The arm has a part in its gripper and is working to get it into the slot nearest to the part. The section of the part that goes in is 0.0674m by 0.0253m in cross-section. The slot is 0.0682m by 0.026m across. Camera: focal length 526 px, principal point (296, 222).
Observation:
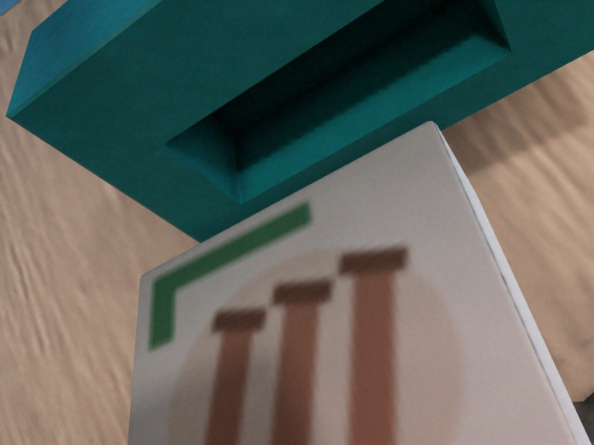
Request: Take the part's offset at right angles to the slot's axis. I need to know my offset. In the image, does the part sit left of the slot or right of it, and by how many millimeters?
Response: Left of it, 12.5 mm
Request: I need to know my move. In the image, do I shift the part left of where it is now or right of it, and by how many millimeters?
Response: Right of it, 12.5 mm
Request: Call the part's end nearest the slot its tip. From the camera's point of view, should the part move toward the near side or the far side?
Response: Toward the near side.
